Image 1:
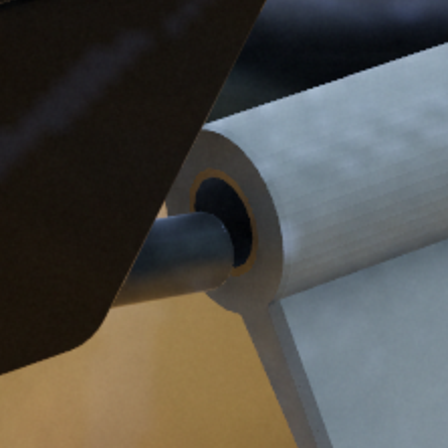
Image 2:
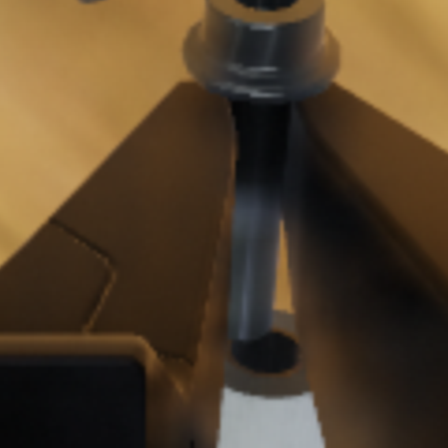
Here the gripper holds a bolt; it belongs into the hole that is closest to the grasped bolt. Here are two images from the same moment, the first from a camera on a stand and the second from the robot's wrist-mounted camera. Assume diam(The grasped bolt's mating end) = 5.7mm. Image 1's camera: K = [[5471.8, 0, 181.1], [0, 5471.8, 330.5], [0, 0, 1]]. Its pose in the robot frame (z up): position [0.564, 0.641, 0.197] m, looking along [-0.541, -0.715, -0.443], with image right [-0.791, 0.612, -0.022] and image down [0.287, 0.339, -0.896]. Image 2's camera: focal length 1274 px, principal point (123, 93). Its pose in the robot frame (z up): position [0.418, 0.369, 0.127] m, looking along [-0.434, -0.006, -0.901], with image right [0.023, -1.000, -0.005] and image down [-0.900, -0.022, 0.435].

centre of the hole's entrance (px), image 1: (223, 222)
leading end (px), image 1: (210, 250)
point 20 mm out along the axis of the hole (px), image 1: (2, 299)
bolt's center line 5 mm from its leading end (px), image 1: (157, 259)
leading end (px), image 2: (242, 321)
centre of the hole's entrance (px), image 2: (265, 350)
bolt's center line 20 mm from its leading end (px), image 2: (254, 156)
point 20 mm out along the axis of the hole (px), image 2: (281, 168)
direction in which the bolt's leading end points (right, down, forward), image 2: [0.00, 0.82, 0.58]
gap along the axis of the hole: 3 mm
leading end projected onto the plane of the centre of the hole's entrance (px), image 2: (240, 347)
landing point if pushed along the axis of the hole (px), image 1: (243, 238)
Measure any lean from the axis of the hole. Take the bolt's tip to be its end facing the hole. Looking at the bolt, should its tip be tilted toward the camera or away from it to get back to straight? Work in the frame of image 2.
toward
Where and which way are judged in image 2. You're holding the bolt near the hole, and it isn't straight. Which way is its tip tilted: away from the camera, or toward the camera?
away
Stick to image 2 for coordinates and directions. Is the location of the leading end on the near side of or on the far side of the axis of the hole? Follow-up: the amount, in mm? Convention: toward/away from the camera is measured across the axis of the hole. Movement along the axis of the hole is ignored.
0 mm
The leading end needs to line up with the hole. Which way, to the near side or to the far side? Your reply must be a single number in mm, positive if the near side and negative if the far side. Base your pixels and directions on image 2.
0
